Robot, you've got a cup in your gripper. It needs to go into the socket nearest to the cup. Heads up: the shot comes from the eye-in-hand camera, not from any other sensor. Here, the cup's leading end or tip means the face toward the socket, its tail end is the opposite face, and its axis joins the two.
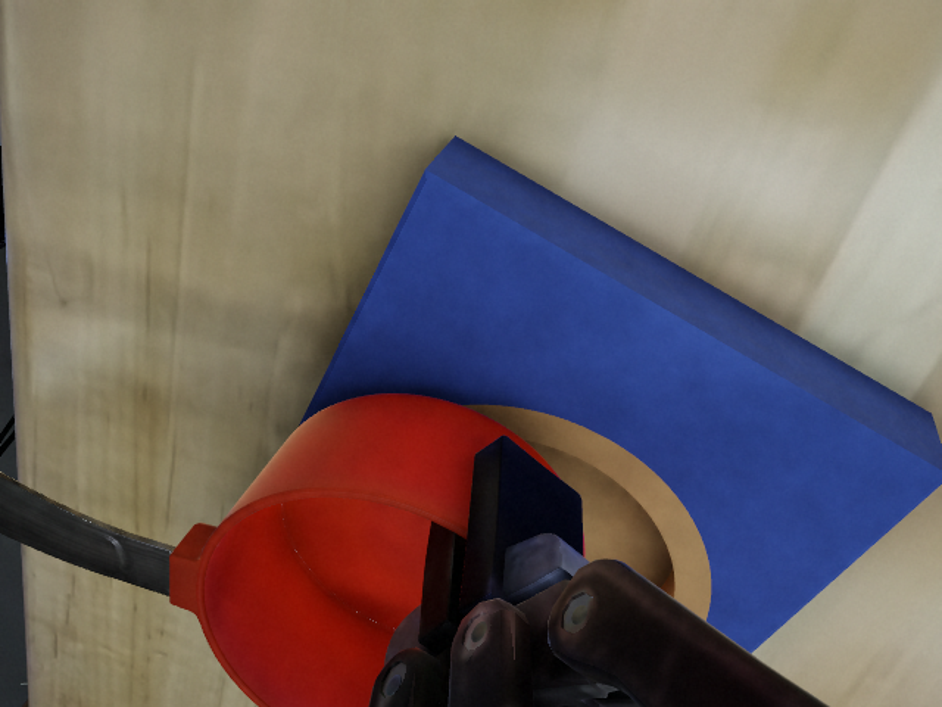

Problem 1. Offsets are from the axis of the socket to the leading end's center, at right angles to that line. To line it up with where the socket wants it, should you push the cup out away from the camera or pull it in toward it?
Push out

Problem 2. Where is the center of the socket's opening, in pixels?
[509, 570]

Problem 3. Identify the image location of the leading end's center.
[425, 524]

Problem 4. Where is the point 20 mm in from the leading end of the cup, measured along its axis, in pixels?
[397, 589]

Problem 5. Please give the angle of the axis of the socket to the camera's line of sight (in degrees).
45

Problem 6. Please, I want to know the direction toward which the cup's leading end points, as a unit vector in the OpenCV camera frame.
[0.24, -0.49, 0.84]

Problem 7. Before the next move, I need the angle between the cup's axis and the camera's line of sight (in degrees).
44

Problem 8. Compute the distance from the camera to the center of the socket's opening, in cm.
21.1 cm

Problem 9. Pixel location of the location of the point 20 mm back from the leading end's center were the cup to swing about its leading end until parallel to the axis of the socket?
[396, 589]

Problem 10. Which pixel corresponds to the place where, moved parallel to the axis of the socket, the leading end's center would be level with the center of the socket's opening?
[430, 514]
